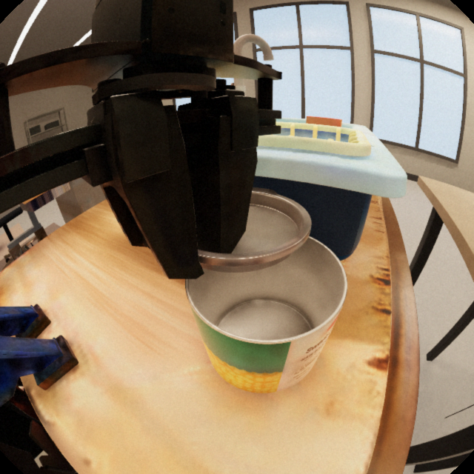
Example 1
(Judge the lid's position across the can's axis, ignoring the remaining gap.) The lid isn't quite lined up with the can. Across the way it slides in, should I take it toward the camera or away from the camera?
toward

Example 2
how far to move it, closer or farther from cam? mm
closer, 21.2 mm

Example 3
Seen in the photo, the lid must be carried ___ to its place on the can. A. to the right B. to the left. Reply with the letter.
A

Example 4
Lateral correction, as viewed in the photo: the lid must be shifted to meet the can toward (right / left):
Right

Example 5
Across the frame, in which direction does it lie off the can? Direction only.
left

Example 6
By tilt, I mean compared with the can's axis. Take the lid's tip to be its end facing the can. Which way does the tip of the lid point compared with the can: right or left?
Left

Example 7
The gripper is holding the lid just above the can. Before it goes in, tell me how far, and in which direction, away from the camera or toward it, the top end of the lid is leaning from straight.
2 degrees, away from the camera

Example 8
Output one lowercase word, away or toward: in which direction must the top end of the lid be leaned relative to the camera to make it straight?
toward
